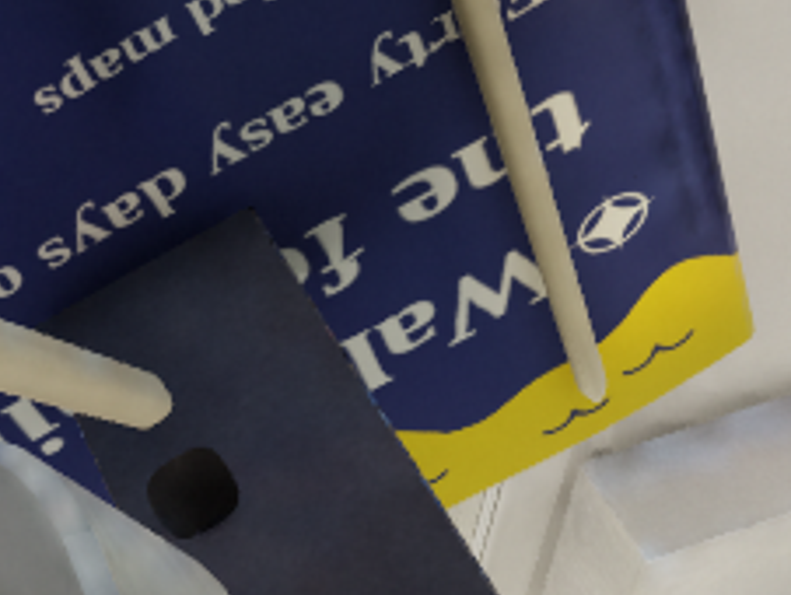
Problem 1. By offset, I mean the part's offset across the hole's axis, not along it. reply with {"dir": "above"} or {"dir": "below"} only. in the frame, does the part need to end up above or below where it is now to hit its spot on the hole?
{"dir": "below"}

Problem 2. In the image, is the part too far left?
No

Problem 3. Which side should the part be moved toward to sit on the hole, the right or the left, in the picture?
left

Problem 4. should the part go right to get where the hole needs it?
no

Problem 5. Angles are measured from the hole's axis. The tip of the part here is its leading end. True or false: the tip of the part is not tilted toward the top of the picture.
False
